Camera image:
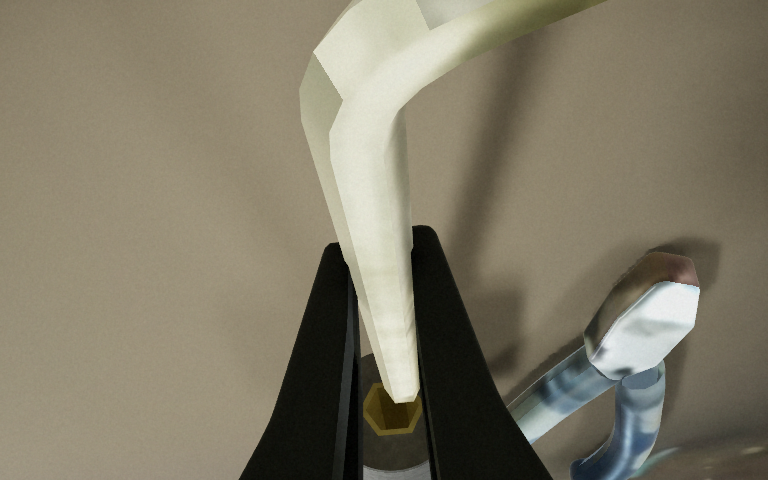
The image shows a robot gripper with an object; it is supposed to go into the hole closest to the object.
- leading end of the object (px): (402, 386)
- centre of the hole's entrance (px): (392, 407)
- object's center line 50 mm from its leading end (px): (396, 345)
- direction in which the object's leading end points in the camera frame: [0.05, 0.32, 0.95]
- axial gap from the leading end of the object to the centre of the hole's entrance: 7 mm
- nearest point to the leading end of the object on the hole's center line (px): (390, 396)
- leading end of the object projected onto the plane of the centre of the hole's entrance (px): (404, 397)
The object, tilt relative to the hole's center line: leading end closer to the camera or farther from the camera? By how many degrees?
farther, 16 degrees
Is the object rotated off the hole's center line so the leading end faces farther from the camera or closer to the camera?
farther
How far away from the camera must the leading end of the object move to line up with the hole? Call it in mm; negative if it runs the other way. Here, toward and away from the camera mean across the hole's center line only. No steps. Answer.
-2
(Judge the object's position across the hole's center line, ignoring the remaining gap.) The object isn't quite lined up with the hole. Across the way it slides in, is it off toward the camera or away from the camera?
away
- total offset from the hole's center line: 4 mm
